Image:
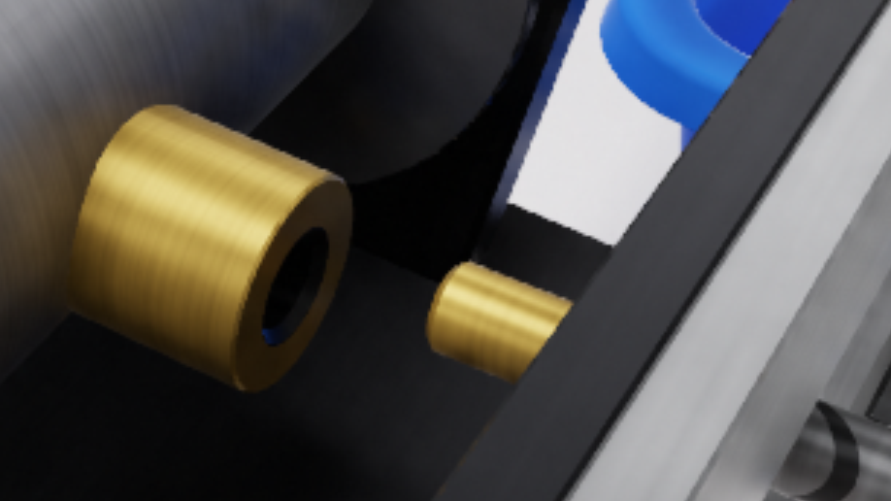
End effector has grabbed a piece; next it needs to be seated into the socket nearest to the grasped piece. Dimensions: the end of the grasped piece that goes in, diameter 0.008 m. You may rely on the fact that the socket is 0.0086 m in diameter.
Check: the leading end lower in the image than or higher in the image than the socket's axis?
higher
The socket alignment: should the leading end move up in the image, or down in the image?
down
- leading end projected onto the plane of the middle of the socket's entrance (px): (314, 244)
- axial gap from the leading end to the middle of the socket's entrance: 12.6 mm
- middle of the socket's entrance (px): (295, 286)
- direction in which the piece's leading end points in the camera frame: [-0.89, -0.39, 0.26]
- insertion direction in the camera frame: [-0.87, -0.43, 0.24]
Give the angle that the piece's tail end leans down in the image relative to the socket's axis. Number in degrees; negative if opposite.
-2
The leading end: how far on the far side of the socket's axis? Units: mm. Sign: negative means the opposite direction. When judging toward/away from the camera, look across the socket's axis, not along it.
0.0
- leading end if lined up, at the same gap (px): (424, 346)
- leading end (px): (444, 303)
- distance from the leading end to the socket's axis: 3.9 mm
